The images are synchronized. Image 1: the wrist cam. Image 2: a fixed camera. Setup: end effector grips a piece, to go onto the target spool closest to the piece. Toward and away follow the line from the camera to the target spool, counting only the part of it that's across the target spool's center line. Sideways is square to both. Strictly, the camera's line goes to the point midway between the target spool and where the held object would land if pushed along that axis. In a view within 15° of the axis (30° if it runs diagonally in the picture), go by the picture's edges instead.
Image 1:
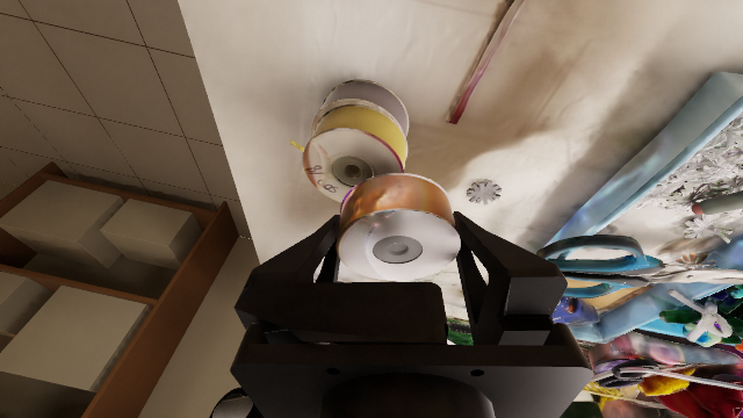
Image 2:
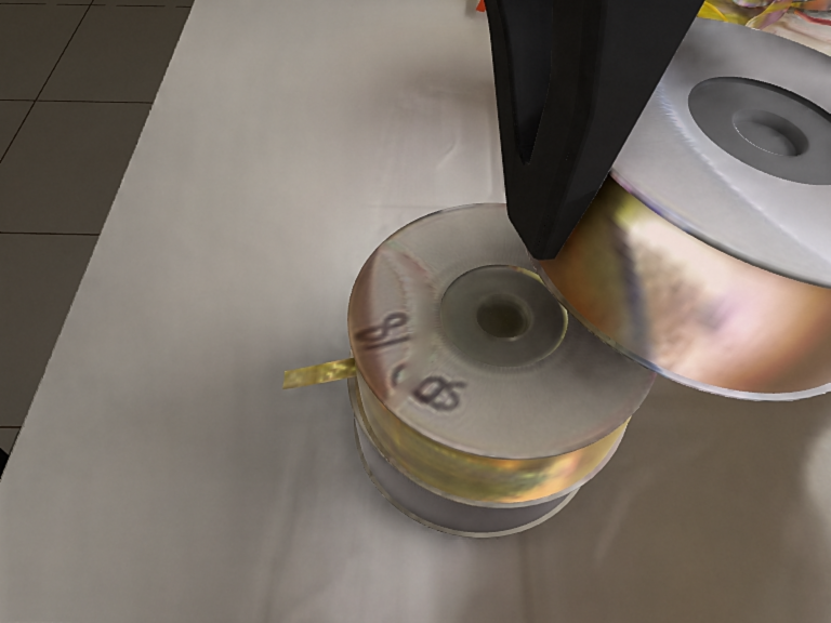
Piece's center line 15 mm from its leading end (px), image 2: (736, 183)
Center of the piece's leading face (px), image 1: (395, 214)
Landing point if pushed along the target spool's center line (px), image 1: (400, 185)

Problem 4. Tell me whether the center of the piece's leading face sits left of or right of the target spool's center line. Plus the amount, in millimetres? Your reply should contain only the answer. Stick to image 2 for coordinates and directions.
31.5 mm right
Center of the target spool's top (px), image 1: (352, 172)
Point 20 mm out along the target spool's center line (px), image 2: (514, 252)

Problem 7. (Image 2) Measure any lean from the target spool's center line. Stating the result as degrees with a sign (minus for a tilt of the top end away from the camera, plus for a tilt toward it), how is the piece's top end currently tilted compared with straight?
-6°
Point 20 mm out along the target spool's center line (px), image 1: (345, 194)
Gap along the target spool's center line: 25.6 mm
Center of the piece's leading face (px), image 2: (695, 244)
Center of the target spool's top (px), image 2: (503, 312)
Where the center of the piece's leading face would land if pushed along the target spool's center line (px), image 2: (655, 323)

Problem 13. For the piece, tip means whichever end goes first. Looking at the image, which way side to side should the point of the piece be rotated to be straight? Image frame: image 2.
Right
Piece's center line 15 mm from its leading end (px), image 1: (396, 234)

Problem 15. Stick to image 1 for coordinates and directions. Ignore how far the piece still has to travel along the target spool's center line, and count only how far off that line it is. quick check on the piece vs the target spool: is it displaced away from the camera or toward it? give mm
away from the camera, 2.0 mm

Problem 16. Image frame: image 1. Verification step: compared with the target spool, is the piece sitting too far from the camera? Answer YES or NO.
YES
